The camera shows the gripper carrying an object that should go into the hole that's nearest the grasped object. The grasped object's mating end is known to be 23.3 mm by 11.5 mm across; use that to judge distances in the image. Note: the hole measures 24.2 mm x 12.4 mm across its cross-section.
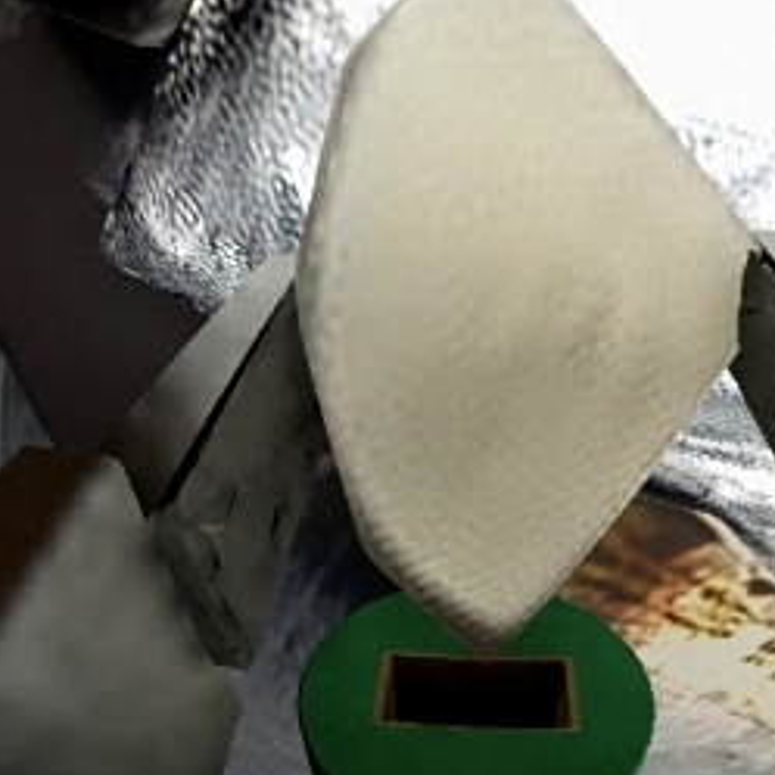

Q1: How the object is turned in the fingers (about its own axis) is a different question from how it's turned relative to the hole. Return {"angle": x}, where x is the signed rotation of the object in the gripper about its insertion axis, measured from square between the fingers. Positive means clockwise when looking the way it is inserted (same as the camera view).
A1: {"angle": -18}

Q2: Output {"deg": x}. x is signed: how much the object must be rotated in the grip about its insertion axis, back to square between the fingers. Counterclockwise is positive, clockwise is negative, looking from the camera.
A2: {"deg": -18}

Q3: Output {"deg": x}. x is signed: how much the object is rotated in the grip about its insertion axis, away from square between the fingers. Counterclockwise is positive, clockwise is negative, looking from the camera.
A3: {"deg": 18}

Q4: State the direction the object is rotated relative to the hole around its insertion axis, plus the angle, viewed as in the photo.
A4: counterclockwise, 18°

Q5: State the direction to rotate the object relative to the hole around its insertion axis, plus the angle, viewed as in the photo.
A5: clockwise, 18°
